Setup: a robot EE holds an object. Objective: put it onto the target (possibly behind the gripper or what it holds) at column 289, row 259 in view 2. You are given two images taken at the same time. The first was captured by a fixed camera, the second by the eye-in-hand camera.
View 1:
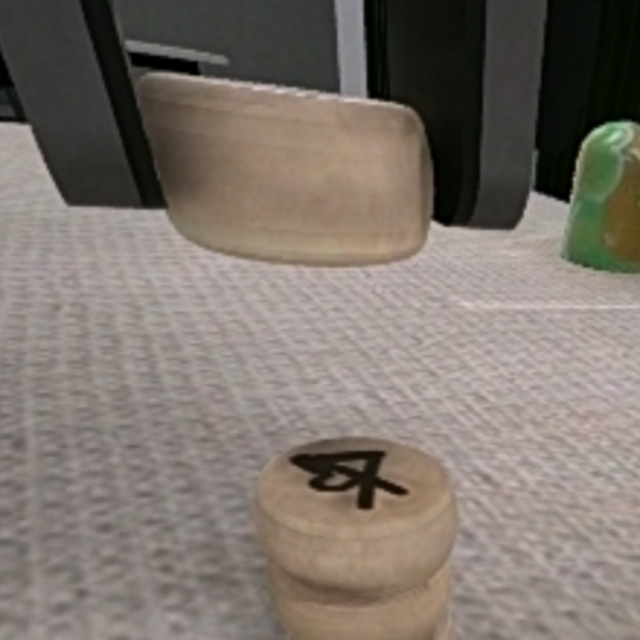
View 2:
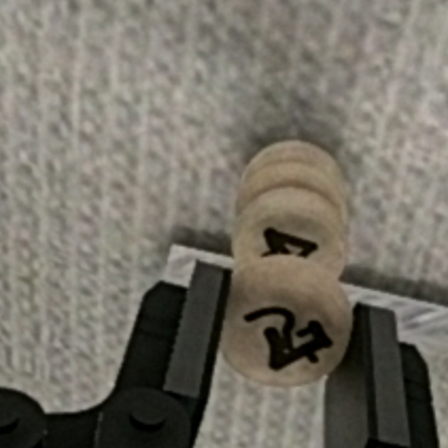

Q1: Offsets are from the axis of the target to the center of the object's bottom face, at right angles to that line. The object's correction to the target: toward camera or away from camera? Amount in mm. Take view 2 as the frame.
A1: Away from camera, 6 mm.
